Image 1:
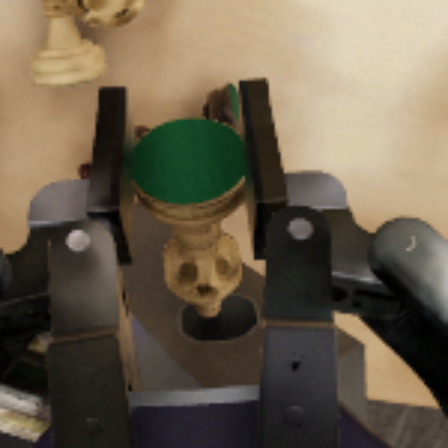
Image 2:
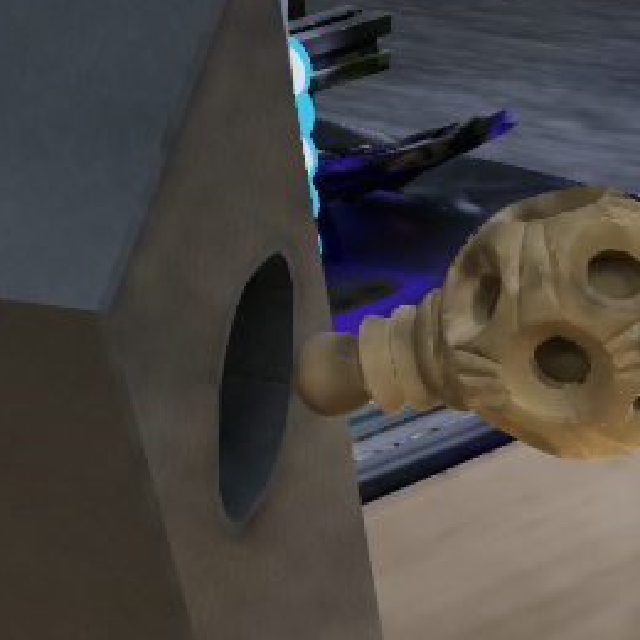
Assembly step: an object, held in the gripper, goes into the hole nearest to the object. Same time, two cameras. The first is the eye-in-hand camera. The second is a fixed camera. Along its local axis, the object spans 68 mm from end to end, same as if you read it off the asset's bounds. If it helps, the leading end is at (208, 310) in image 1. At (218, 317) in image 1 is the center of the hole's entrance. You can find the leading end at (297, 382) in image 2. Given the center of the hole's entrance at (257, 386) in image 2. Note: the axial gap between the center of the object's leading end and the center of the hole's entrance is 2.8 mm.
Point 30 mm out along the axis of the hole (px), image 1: (205, 235)
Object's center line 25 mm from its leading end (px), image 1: (201, 264)
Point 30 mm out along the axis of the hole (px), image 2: (617, 434)
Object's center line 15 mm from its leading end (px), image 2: (462, 347)
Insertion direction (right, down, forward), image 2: [-0.88, -0.13, 0.46]
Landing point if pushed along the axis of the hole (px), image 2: (265, 378)
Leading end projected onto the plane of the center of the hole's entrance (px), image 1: (209, 317)
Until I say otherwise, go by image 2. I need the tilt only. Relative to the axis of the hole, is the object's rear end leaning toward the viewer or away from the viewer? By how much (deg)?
10.4 degrees toward
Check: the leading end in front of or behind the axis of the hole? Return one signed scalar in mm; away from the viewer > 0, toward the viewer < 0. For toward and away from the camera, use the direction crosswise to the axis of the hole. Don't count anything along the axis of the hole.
2.4
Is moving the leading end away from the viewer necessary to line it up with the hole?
No
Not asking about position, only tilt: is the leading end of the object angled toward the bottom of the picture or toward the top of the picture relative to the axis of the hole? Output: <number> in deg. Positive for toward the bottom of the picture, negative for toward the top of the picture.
18.6
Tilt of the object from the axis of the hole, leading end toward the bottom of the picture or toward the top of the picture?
Down
